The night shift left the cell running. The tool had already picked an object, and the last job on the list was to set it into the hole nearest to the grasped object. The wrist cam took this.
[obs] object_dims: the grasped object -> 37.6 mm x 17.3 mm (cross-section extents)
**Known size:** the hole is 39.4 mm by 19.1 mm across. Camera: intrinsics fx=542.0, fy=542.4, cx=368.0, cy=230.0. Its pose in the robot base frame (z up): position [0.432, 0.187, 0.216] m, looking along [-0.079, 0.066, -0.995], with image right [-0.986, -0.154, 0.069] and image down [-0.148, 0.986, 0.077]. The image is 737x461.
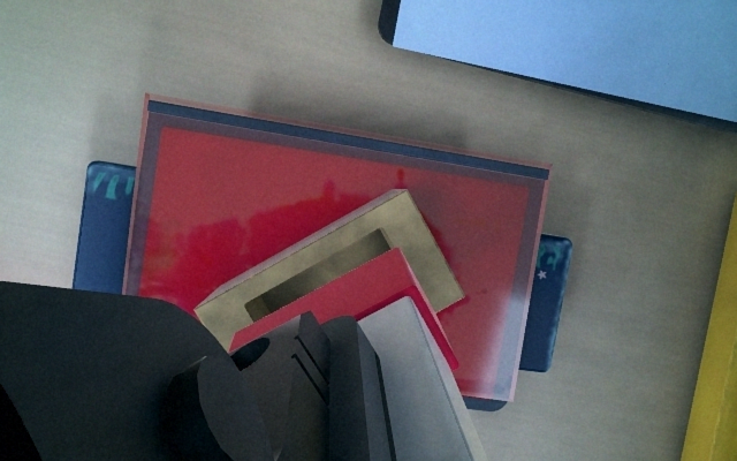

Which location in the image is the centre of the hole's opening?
(332, 298)
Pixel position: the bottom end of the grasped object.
(335, 323)
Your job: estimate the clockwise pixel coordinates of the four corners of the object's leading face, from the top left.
(232, 332), (398, 244), (436, 314), (277, 397)
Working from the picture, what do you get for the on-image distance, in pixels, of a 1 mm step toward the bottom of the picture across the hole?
4.0
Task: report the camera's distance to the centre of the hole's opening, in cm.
13.6 cm
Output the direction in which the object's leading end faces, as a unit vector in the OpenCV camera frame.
[-0.08, -0.28, 0.96]
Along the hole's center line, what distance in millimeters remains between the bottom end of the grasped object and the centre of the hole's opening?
Can't tell exactly when looking along the axis: about 21 to 35 mm. A look from the side would help.
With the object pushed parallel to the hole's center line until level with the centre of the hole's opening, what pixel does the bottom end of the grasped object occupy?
(334, 298)
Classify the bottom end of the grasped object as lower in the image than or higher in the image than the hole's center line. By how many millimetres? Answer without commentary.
0 mm
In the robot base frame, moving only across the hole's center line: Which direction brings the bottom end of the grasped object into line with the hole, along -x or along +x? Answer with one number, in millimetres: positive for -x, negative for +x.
-1
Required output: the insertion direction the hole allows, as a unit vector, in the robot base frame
[0.00, 0.00, -1.00]
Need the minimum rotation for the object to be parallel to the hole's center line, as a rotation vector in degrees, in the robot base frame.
[11, 3, 0]
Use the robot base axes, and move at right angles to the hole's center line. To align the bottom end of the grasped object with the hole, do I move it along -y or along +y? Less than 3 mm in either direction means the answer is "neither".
neither
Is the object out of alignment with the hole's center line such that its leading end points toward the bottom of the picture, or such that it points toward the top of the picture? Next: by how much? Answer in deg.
up, 12°
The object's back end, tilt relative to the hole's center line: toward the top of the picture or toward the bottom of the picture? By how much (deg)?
down, 12°
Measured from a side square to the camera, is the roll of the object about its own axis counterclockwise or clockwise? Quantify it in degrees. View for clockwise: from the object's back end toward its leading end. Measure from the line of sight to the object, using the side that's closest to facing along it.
counterclockwise, 27°
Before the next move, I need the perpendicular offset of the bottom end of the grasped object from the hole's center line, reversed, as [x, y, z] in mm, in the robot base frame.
[0.7, 0.0, 0.0]
